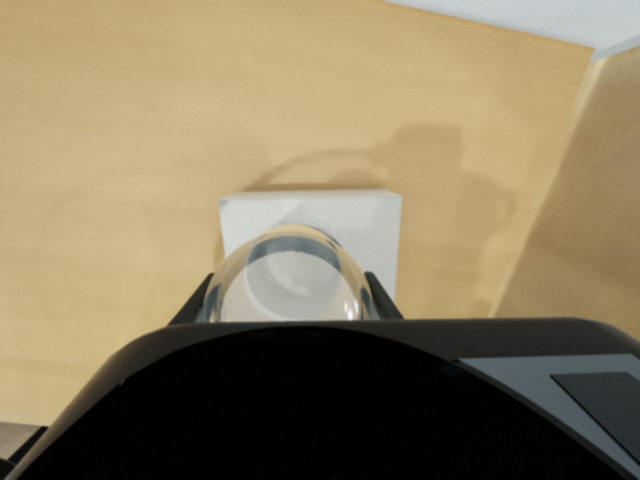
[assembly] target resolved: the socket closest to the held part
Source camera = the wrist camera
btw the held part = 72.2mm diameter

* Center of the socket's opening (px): [298, 274]
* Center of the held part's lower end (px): [292, 275]
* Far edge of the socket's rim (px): [290, 318]
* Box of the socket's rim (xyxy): [246, 224, 349, 319]
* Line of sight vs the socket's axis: 24°
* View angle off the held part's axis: 11°
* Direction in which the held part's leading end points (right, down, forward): [-0.09, -0.06, 0.99]
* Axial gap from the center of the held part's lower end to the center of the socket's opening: 9.4 mm
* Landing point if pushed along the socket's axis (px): [293, 270]

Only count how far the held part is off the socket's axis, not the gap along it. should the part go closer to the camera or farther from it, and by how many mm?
farther from the camera, 2.9 mm

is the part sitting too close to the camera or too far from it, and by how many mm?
too close to the camera, 2.9 mm

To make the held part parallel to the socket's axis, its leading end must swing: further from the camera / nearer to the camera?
Nearer

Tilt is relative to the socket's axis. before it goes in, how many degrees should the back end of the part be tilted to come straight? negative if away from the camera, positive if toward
-14°

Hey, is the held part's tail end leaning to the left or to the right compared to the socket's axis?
Right

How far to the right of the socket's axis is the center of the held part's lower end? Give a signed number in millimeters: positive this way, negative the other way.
-3.8
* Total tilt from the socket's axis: 14°
